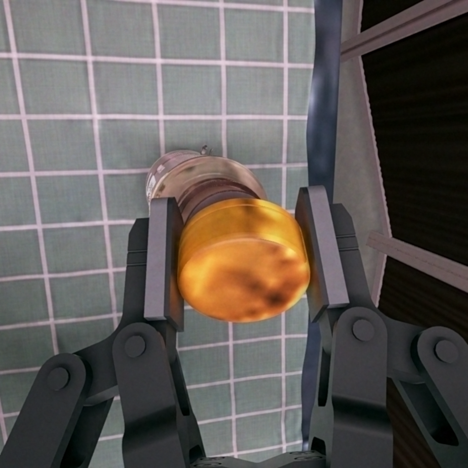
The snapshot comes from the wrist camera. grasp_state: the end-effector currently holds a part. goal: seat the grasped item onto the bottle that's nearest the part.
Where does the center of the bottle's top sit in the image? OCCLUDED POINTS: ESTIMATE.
(231, 238)
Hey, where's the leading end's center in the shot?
(241, 246)
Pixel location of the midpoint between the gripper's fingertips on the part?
(239, 220)
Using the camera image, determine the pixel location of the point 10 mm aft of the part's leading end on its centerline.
(243, 269)
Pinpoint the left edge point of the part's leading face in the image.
(179, 243)
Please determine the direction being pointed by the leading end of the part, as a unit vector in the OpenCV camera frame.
[-0.04, -0.67, 0.74]
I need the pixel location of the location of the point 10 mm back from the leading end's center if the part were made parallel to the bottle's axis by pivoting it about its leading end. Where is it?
(249, 255)
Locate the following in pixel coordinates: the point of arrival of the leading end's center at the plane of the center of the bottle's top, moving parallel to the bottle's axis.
(232, 237)
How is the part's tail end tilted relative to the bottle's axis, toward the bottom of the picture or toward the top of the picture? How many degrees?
29 degrees down
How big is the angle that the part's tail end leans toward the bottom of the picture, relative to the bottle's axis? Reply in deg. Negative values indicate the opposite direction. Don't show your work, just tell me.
29
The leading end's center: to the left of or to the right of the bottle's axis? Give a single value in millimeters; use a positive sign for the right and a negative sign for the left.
0.6
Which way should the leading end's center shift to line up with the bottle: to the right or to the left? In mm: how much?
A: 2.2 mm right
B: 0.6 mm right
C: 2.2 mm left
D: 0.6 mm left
D
